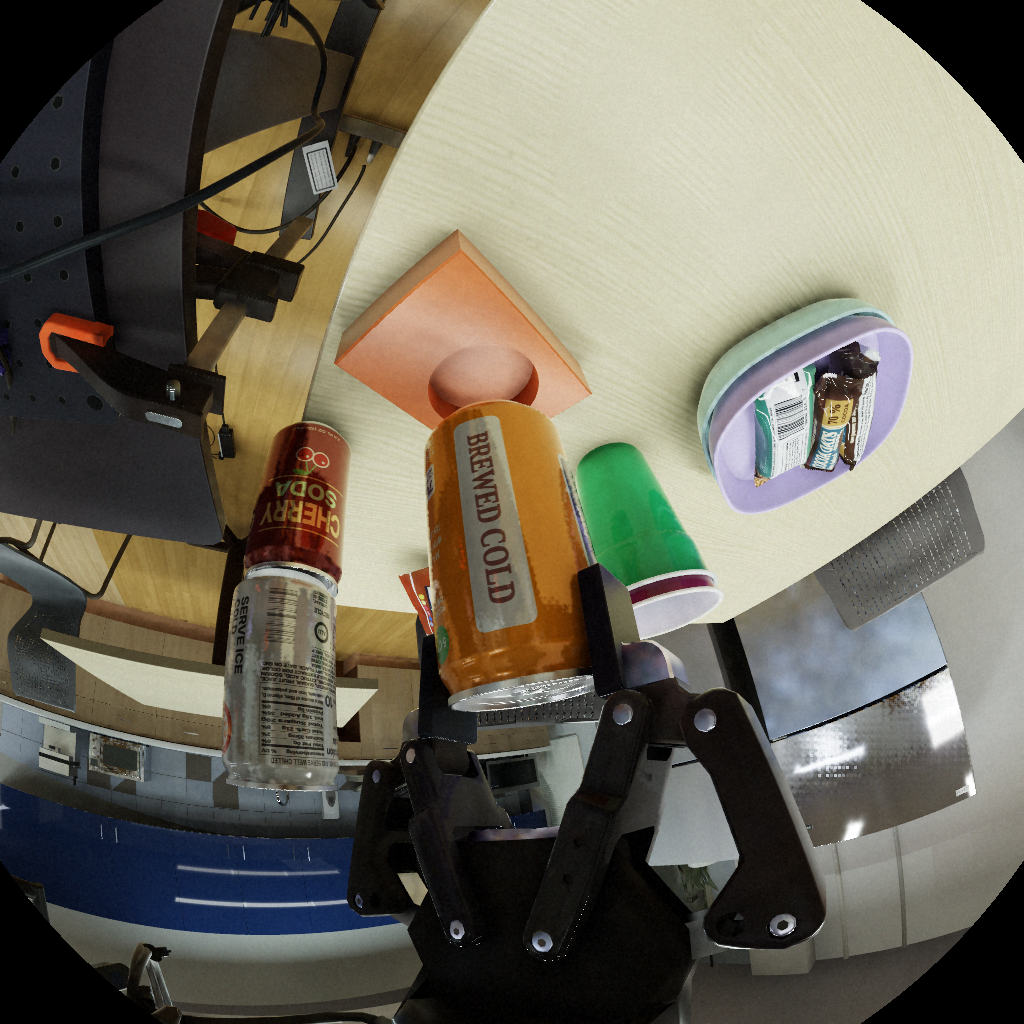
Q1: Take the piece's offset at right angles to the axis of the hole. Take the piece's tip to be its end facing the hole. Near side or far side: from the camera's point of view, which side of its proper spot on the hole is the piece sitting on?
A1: Near side
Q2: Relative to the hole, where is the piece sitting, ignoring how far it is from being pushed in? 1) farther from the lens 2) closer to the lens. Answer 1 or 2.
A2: 2
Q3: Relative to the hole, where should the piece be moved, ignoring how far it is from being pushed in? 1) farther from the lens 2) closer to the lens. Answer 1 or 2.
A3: 1
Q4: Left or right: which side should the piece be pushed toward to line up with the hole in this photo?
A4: right
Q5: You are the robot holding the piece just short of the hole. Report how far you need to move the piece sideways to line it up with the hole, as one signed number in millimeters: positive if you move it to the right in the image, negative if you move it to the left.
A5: +0.9 mm
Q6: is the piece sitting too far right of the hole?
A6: no
